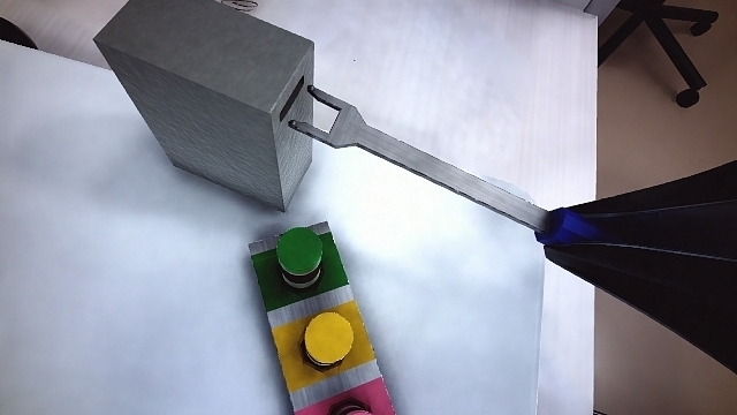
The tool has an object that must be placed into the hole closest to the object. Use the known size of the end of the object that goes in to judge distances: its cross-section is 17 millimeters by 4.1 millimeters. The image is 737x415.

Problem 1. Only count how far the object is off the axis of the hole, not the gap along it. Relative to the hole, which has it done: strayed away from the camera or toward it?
away
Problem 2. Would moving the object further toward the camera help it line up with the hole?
Yes
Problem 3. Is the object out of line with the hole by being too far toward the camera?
No
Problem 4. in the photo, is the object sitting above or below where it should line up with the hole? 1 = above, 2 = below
2
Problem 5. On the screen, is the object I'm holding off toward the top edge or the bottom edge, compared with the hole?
bottom
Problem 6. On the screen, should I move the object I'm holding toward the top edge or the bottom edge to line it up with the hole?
top
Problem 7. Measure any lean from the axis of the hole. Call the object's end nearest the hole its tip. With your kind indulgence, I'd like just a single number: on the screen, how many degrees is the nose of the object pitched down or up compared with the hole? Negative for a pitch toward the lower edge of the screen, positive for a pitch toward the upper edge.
+2.7°
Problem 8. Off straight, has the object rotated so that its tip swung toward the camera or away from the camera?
Toward the camera
